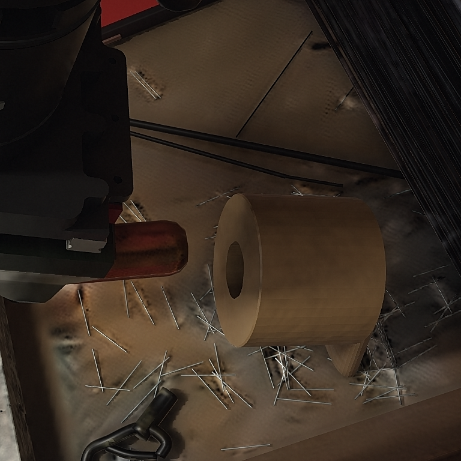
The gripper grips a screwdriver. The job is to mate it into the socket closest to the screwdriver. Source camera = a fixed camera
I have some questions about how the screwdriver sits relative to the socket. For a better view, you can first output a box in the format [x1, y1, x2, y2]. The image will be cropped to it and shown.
[80, 160, 260, 340]
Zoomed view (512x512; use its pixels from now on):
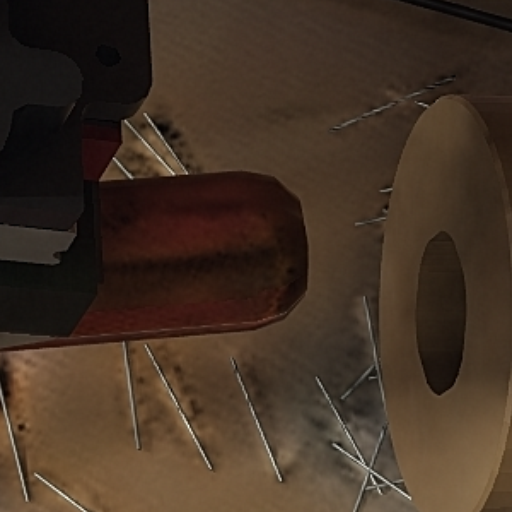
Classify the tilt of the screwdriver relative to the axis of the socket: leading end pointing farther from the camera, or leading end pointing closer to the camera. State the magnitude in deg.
9° closer
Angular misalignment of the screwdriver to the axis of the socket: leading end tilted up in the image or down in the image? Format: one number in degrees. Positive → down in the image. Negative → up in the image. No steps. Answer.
-5
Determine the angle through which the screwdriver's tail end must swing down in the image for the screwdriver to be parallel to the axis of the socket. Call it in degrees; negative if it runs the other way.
-5
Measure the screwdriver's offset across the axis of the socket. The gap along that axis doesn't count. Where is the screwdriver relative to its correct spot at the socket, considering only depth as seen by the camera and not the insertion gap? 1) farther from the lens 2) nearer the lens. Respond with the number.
1
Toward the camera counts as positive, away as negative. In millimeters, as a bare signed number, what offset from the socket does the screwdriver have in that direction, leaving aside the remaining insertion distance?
-1.7
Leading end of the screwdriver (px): (308, 245)
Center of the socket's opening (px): (440, 313)
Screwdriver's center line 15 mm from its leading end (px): (193, 254)
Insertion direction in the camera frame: [0.95, 0.02, 0.31]
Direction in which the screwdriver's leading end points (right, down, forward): [0.98, -0.08, 0.16]
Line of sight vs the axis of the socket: 72°
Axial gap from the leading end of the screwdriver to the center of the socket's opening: 17.5 mm
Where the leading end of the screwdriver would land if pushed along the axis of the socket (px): (436, 247)
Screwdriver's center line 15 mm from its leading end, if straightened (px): (195, 244)
